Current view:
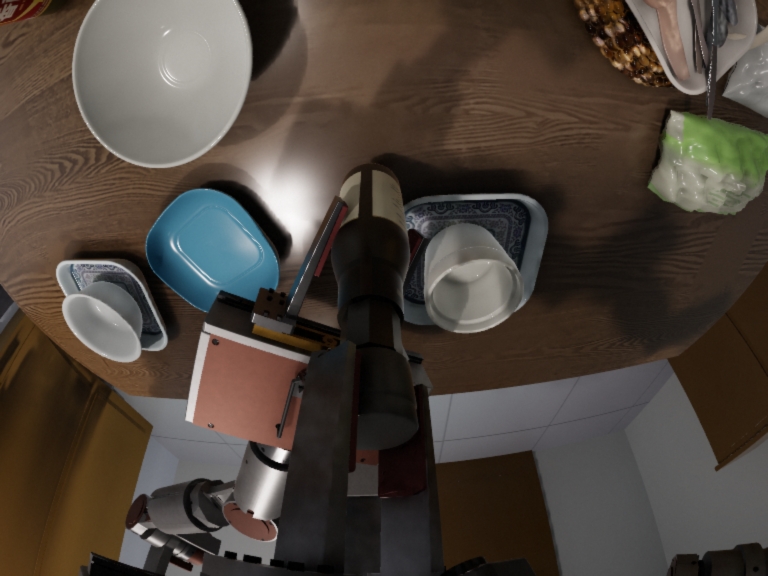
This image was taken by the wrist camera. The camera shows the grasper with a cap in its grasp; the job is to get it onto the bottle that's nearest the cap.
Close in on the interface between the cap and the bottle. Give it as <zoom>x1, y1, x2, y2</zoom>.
<zoom>250, 250, 420, 420</zoom>
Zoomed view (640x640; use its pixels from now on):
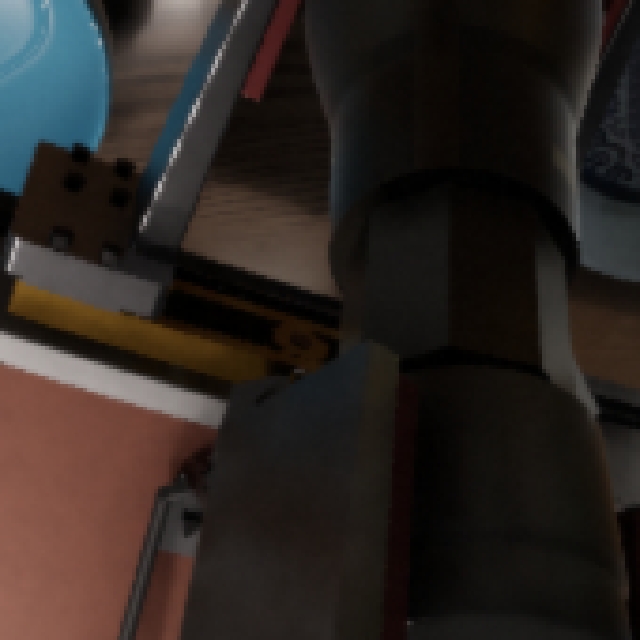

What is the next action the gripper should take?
Tilt the cap's tail end 3° left, pivoting on its leading end. Then push it straight on.
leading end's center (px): (454, 462)
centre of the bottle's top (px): (455, 423)
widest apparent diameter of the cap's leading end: 300 px
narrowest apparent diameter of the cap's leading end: 178 px
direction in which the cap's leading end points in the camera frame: [-0.09, -0.64, 0.76]
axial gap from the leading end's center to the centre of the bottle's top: 5 mm
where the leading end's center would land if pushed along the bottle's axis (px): (453, 422)
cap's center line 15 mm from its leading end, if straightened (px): (456, 588)
